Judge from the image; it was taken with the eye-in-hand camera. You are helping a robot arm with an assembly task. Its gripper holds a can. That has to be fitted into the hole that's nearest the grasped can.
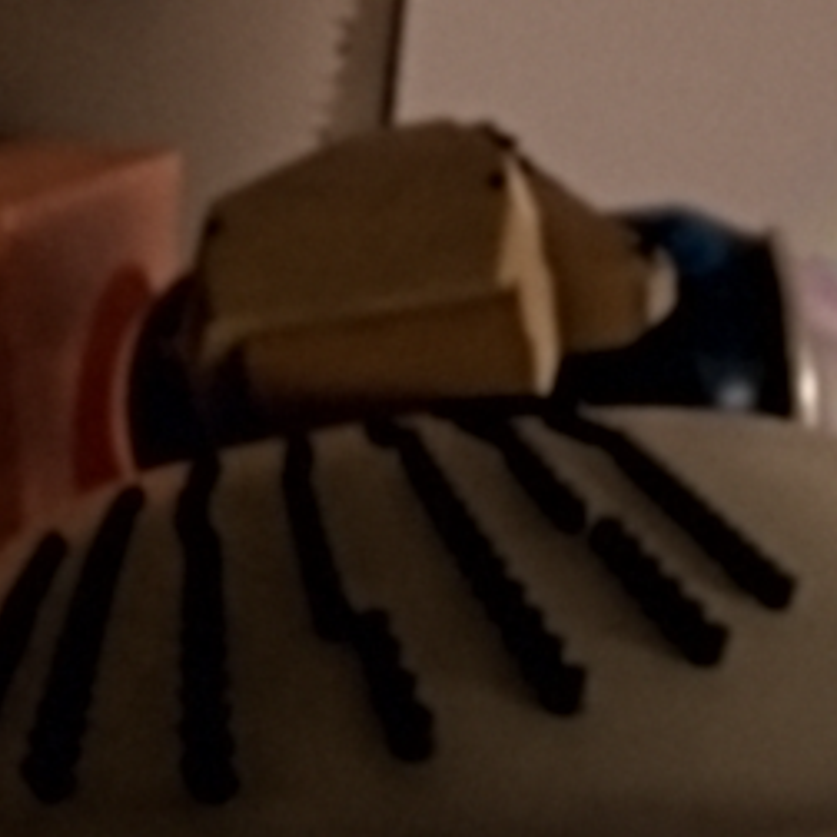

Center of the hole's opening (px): [125, 415]
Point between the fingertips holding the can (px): [459, 365]
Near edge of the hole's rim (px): [74, 409]

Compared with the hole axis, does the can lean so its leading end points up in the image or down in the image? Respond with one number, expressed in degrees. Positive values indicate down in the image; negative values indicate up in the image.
5

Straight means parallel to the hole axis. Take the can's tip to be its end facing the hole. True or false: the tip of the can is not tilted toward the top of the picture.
True
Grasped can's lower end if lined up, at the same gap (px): [195, 423]
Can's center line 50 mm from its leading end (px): [407, 407]
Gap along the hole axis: 16.4 mm

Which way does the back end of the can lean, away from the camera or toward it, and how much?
Toward the camera, 24 degrees.
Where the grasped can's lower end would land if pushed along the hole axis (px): [119, 404]
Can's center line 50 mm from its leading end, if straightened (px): [424, 429]
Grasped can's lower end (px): [191, 411]

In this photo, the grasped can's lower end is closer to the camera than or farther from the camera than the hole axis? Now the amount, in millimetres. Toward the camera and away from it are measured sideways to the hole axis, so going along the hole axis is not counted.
Can't tell exactly from this view: probably between 9.0 mm closer and 3.0 mm farther. A closer look or another angle would help.
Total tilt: 25°
